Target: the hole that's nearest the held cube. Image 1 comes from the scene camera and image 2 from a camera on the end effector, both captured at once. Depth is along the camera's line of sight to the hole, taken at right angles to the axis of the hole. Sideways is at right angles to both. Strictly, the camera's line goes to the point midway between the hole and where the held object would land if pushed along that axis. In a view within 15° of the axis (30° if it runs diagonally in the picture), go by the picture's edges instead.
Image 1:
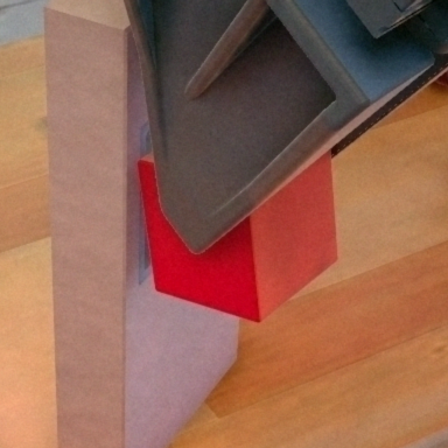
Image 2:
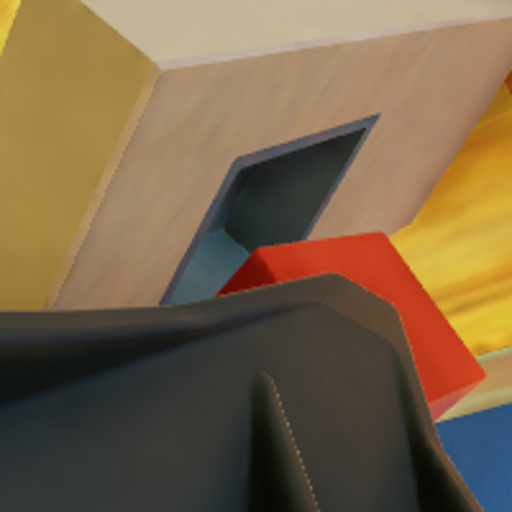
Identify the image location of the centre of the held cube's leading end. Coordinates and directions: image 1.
(187, 198)

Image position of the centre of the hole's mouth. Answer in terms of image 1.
(183, 166)

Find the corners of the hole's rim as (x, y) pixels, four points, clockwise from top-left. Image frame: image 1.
(146, 132), (221, 61), (215, 195), (144, 271)

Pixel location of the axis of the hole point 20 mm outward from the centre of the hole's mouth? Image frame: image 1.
(265, 193)

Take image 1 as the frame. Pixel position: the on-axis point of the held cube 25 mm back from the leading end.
(283, 224)

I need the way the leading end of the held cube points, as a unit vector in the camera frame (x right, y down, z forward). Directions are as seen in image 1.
[-0.77, -0.23, 0.60]

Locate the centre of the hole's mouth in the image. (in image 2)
(261, 232)

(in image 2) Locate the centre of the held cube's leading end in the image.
(270, 295)

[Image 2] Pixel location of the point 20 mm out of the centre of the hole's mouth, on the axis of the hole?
(361, 319)

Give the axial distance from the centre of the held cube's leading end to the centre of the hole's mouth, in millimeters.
6 mm

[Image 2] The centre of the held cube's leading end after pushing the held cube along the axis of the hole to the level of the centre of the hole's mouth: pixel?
(243, 271)

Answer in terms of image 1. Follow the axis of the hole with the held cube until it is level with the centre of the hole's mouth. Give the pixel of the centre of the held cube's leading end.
(163, 190)

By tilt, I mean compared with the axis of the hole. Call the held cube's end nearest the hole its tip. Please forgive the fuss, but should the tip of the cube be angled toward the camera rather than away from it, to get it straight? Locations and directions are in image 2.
Yes

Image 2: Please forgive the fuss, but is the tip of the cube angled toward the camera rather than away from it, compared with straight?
No

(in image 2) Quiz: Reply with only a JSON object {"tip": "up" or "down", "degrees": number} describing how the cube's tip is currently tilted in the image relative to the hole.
{"tip": "up", "degrees": 14}

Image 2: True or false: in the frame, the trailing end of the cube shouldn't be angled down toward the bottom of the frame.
True

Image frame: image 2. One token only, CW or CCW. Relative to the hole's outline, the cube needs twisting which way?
CCW

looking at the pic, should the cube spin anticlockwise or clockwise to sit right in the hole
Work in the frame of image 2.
anticlockwise

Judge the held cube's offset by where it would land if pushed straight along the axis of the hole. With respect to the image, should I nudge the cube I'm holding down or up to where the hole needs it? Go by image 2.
up

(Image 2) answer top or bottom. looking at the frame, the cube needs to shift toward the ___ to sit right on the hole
top

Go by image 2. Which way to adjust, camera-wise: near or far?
Near.

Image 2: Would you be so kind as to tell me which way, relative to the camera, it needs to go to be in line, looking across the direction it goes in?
Toward the camera

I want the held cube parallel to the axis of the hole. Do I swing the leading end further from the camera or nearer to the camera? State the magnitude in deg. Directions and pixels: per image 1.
Nearer, 15°

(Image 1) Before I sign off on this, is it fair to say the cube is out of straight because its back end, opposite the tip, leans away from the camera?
No

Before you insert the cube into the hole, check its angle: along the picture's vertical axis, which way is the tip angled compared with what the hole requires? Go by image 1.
Down
